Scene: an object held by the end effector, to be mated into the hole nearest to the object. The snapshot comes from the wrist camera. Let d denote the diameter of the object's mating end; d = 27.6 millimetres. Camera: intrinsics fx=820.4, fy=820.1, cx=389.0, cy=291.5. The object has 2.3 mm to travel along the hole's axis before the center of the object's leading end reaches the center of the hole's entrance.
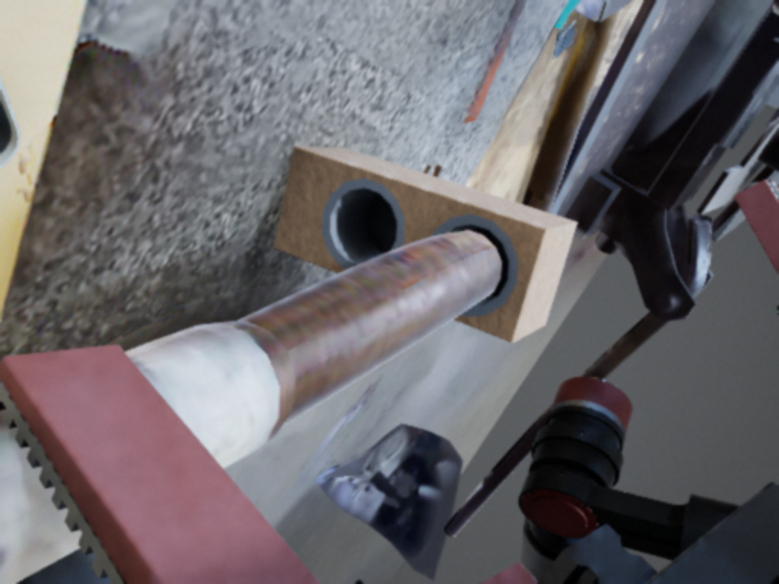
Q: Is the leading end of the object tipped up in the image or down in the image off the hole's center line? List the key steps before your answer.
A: Leading end at (467, 266)
50 mm back along its center line: (404, 296)
If it were straight, that would be at (400, 285)
The difference has a component of 11.8 px down in the image
At about 3.37 px/mm, that's 11.8 / 3.37 = 3.5 mm
Its back end leans asin(3.5 / 50) = 4° that way, so its leading end points up in the image
Answer: up

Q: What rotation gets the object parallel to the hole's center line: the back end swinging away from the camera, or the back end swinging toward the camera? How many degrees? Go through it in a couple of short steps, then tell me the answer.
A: If it were straight, the object would be seen about 24° from end-on
It's seen about 24° from end-on
Its back end leans 24 - 24 = 0°
Answer: 0°
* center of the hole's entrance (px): (469, 266)
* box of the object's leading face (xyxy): [434, 230, 501, 302]
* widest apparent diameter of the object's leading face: 72 px
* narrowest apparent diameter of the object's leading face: 66 px
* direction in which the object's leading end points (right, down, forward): [0.45, -0.20, 0.87]
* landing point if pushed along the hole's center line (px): (470, 265)
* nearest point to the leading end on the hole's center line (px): (467, 266)
